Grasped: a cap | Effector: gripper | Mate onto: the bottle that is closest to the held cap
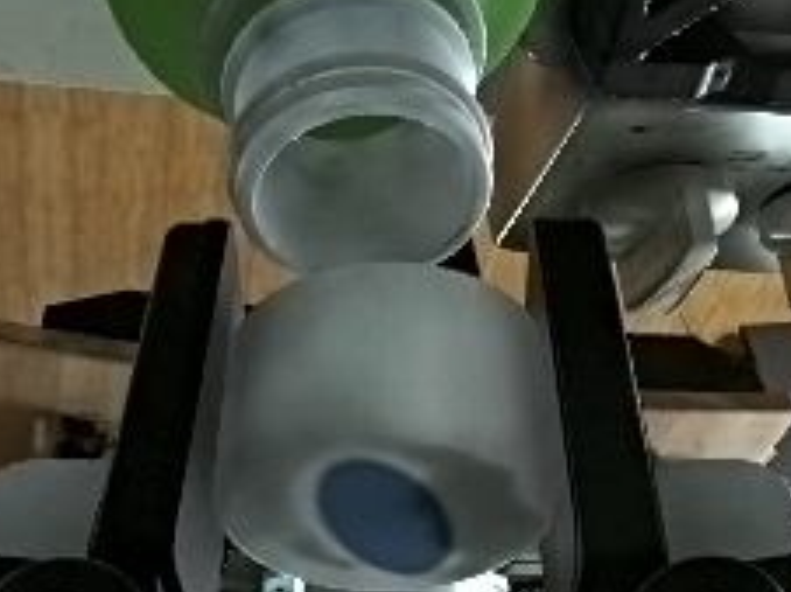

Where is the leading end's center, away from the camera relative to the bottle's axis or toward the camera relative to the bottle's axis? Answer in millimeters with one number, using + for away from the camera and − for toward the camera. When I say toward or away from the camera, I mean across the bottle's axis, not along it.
8.2
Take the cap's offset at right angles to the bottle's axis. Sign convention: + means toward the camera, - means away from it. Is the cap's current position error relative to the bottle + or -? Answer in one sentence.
The error is -.
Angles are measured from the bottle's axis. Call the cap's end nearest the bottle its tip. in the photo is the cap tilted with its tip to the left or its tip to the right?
right
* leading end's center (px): (386, 369)
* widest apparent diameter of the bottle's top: 260 px
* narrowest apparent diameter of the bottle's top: 188 px
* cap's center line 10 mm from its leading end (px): (386, 455)
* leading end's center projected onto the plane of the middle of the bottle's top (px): (372, 259)
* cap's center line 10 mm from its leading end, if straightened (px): (397, 455)
